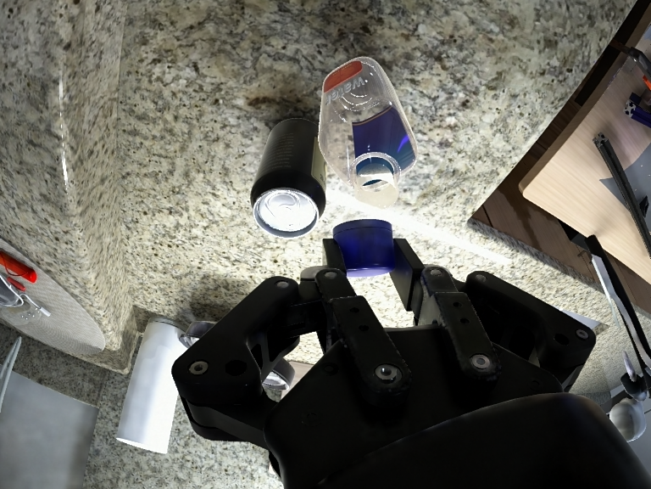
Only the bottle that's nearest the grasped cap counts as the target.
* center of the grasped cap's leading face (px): [362, 228]
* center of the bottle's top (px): [377, 194]
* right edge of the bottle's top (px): [399, 192]
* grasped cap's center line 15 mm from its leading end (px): [364, 256]
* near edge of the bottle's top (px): [375, 176]
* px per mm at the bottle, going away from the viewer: 1.4
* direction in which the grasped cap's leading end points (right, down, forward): [-0.05, -0.97, 0.25]
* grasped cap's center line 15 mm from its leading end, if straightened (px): [363, 250]
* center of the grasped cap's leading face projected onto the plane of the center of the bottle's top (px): [359, 196]

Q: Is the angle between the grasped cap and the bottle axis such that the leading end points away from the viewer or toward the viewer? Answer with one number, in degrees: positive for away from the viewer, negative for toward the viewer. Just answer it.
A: -29

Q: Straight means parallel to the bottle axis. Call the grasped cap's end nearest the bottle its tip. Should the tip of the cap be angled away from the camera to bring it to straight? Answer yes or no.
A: yes
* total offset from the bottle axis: 10.0 mm
